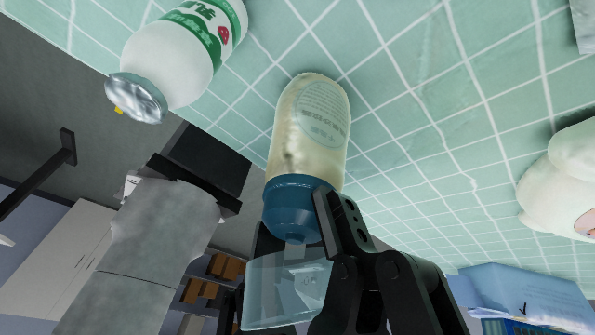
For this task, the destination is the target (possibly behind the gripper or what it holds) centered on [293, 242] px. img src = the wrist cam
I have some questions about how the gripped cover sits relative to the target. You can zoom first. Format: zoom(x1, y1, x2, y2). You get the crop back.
zoom(220, 180, 370, 330)
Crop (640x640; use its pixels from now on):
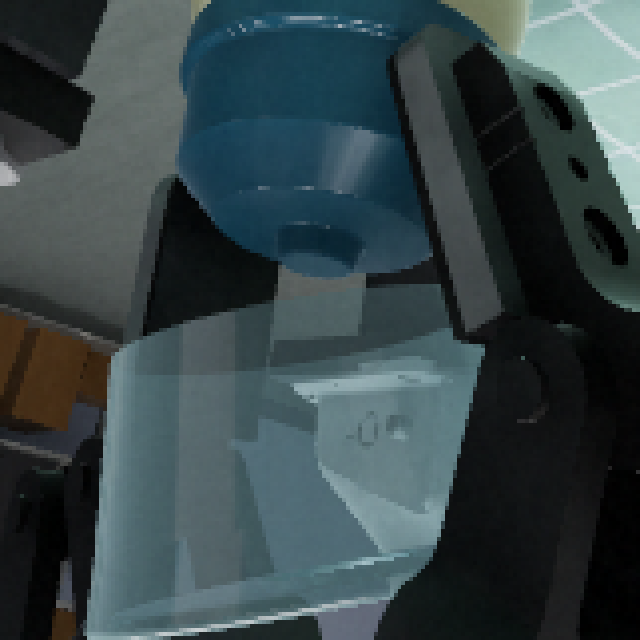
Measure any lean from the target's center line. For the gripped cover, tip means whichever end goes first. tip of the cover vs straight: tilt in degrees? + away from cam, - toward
-5°
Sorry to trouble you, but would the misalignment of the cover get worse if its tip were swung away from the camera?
No
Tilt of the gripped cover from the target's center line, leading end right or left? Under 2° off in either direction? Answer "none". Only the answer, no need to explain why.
Left
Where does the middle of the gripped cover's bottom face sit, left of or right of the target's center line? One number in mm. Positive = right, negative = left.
0
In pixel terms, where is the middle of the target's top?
[314, 266]
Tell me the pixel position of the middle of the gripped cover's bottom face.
[306, 334]
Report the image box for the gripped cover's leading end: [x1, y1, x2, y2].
[109, 284, 493, 375]
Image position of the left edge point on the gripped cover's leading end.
[111, 365]
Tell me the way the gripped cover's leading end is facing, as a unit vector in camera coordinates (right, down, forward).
[-0.16, -0.84, 0.52]
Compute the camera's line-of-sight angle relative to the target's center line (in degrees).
72°
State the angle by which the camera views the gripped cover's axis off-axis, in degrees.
81°
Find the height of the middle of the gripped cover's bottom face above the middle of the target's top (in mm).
9 mm
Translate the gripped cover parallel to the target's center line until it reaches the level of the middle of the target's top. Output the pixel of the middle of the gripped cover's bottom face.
[317, 266]
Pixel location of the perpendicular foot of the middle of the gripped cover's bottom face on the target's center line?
[302, 334]
